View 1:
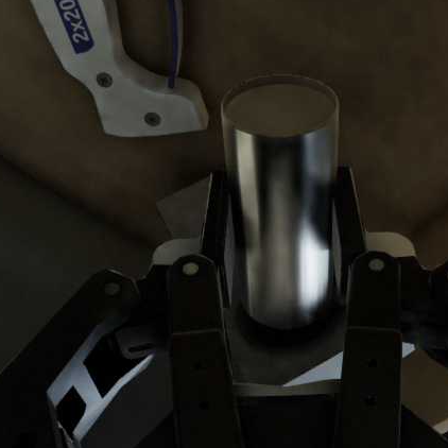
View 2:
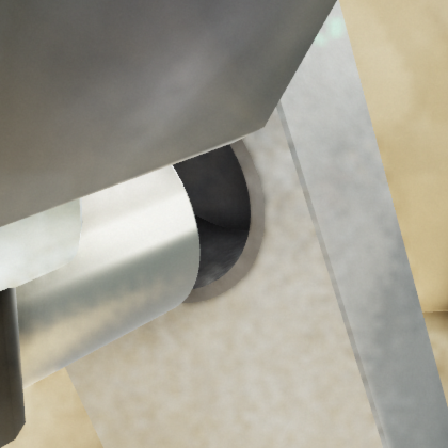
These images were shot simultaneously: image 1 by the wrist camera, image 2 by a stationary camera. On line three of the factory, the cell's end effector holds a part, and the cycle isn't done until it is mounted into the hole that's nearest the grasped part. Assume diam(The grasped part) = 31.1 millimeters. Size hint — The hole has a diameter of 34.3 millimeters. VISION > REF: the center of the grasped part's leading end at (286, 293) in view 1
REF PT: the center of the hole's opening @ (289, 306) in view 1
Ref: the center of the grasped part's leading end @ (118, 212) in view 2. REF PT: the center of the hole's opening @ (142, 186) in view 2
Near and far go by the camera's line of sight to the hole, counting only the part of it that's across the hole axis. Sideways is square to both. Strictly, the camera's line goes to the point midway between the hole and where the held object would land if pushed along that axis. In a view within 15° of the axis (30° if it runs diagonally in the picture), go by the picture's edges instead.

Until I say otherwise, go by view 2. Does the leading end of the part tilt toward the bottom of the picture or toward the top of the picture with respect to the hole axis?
Down
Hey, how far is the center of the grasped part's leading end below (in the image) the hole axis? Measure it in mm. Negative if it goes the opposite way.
1.3
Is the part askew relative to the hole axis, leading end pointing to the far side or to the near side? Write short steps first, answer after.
Leading end at (118, 212)
10 mm back along its center line: (54, 236)
If it were straight, that would be at (69, 242)
The difference has a component of 10.3 px to the far side
At about 5.53 px/mm, that's 10.3 / 5.53 = 1.9 mm
Its rear end leans asin(1.9 / 10) = 11° that way, so its leading end points to the near side
Answer: Near side
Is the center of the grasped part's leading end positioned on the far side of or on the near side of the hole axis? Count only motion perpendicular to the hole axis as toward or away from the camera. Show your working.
View 2: leading end at (118, 212), hole at (142, 186)
View 1: leading end at (286, 293), hole at (289, 306)
Let g be the gap along the axis, d the offset away from view 2's camera, and s the offset downward in view 2
s ≈ 1.3 mm
In view 2 it looks 4.6 mm out along the axis: 0.68 g + 0.74 d - 0.01 s = 4.6
In view 1 it looks 0.9 mm across the axis (right is positive): 0.89 d - 0.45 s = 0.9
Solving: g = 5.0 mm, d = 1.7 mm
Answer: Far side
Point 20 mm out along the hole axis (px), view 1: (273, 271)
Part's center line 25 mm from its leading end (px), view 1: (284, 243)
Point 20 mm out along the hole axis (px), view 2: (43, 245)
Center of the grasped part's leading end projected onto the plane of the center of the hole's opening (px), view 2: (140, 198)
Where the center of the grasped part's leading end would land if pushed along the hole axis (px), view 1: (290, 302)
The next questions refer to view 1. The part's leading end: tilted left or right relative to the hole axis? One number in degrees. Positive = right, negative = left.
-14
